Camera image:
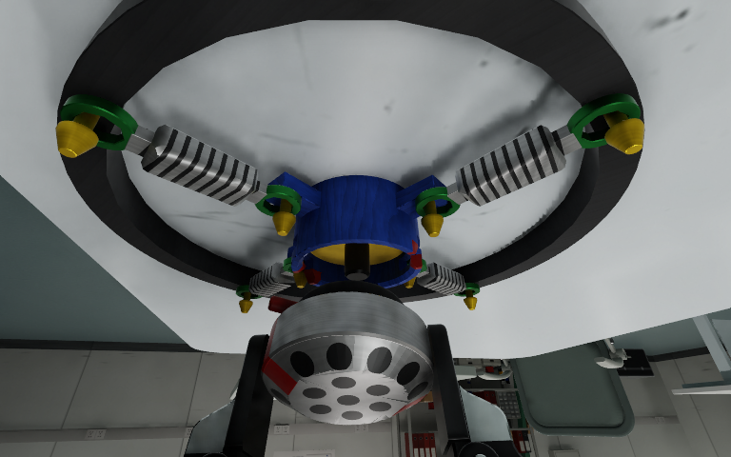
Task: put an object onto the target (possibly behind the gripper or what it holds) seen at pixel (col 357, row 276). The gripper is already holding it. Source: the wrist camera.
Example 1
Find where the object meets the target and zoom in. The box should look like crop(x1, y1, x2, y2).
crop(200, 210, 420, 430)
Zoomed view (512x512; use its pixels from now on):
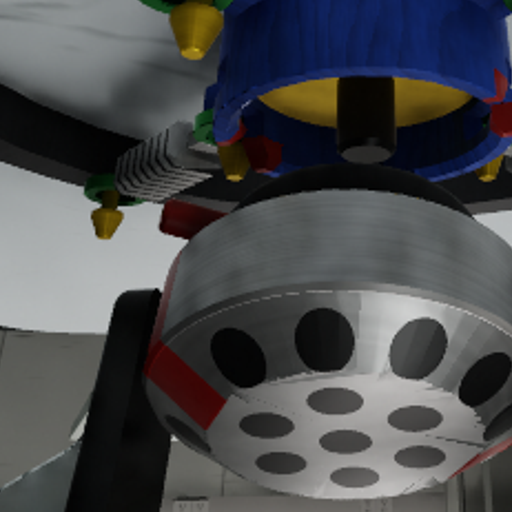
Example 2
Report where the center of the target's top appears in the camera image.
(366, 154)
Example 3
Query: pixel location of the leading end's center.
(352, 247)
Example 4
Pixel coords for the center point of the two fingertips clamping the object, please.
(348, 272)
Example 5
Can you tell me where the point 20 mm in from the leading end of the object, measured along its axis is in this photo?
(348, 347)
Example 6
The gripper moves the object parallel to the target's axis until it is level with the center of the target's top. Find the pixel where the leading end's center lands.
(352, 154)
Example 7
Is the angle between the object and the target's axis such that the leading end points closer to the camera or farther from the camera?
farther
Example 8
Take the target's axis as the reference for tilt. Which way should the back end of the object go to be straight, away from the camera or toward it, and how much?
Away from the camera, 21 degrees.
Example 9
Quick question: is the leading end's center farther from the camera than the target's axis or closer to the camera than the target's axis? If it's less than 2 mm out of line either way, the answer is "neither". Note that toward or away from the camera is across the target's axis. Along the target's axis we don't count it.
neither
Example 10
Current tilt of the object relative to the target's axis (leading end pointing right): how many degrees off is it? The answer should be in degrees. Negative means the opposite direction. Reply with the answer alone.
+1
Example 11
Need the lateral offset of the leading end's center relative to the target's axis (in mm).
2.7
